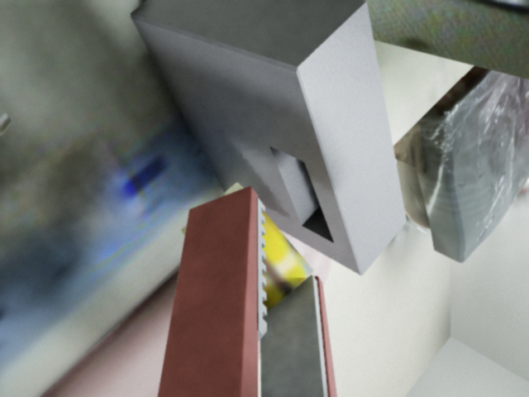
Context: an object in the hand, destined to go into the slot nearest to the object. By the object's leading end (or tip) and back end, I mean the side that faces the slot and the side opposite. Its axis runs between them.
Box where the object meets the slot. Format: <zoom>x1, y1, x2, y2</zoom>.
<zoom>170, 50, 390, 270</zoom>
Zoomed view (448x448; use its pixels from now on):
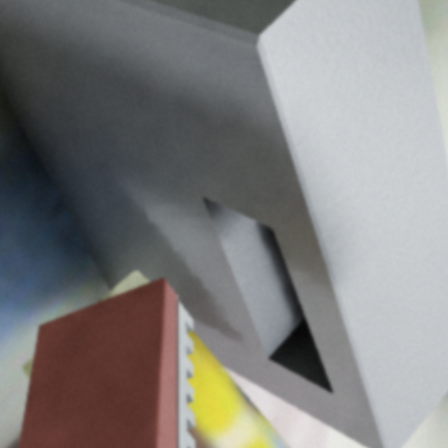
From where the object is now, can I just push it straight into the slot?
No. Tilt the object's back end 6° right and 16° to the near side, pivoting on its leading end. Turn it 24° clockwise, as seen from its back end. Then slide it straight in.
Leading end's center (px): (217, 362)
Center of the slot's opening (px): (271, 300)
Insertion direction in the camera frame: [0.65, -0.68, 0.33]
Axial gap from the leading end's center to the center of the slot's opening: 12.8 mm
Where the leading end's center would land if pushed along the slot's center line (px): (272, 302)
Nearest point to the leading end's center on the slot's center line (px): (216, 360)
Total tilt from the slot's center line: 17°
